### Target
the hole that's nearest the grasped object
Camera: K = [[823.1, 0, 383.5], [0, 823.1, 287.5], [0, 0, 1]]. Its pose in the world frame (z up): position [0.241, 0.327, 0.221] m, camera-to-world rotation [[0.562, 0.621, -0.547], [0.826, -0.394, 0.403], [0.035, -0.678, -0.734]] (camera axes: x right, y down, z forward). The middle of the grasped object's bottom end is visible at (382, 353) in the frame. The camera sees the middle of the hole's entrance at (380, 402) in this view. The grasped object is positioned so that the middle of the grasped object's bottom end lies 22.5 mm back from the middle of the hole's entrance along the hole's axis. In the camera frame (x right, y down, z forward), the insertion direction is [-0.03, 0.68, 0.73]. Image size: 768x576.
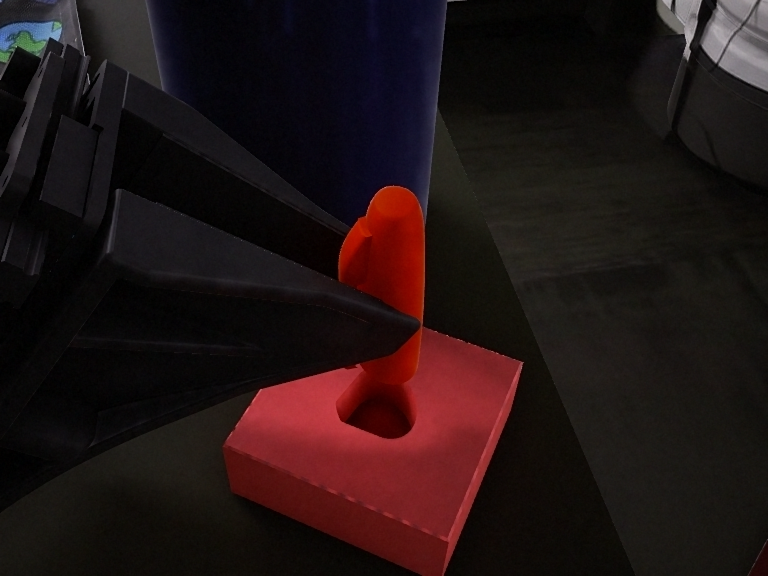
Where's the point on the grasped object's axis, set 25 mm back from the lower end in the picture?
(387, 284)
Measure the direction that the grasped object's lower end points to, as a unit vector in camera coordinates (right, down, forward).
[-0.05, 0.74, 0.68]
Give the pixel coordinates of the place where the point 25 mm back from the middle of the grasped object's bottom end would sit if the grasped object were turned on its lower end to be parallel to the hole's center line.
(385, 290)
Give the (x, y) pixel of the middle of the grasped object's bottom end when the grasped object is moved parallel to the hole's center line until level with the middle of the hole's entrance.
(379, 402)
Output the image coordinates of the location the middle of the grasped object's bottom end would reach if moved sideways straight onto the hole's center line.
(382, 353)
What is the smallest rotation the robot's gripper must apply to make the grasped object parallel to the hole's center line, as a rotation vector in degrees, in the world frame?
[3, 3, 0]
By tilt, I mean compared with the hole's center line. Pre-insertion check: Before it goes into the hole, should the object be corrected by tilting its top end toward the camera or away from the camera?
Its top end should be tilted 5° toward the camera.
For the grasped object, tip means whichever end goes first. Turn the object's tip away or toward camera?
away
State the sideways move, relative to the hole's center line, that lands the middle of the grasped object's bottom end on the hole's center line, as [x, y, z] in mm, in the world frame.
[0.0, 0.1, 0.0]
